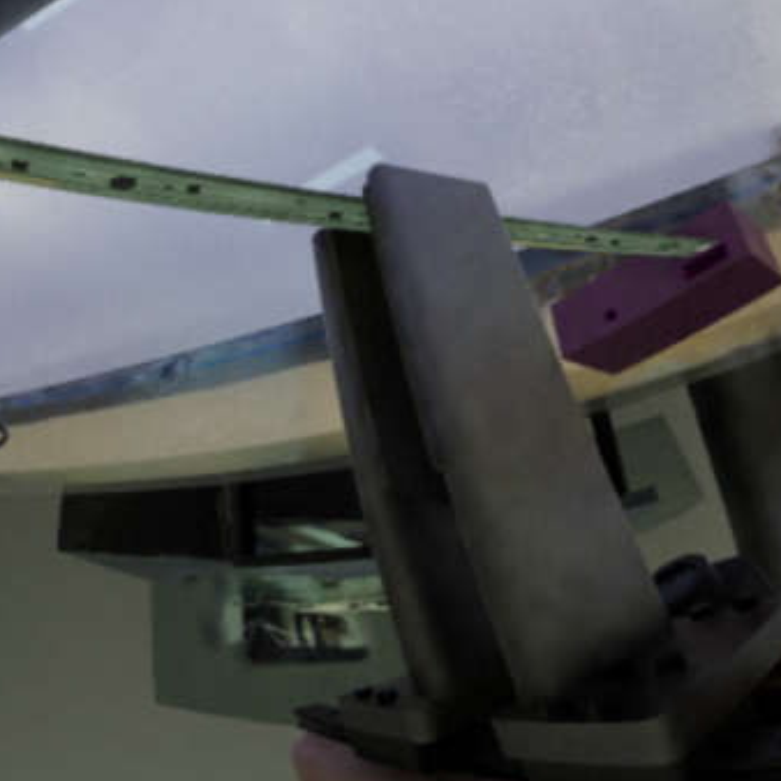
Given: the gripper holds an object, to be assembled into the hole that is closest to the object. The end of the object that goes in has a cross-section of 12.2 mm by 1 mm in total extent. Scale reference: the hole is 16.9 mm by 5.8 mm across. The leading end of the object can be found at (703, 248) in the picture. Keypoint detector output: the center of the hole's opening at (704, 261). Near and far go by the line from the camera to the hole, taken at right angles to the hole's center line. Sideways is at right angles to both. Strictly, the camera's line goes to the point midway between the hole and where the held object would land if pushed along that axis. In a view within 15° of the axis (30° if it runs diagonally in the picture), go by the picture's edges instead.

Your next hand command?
Swing the object's tail end 14° toward the top of the picture and 8° away from the viewer, pivoting on its leading end. Turn it 11° anticlockwise, as seen from its tail end. Move the object 3.2 mm toward the bottom of the picture and 1.7 mm toward the viewer. Then guide it straight in.

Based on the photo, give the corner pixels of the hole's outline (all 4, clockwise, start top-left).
(680, 267), (723, 241), (729, 255), (686, 281)

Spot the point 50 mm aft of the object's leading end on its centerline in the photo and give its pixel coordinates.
(614, 241)

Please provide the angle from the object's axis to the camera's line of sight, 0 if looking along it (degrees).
28°

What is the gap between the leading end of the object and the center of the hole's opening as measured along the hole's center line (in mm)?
2.5 mm

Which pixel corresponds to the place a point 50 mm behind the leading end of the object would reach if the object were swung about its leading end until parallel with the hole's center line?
(622, 190)

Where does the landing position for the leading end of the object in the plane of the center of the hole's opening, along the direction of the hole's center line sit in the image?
(706, 251)
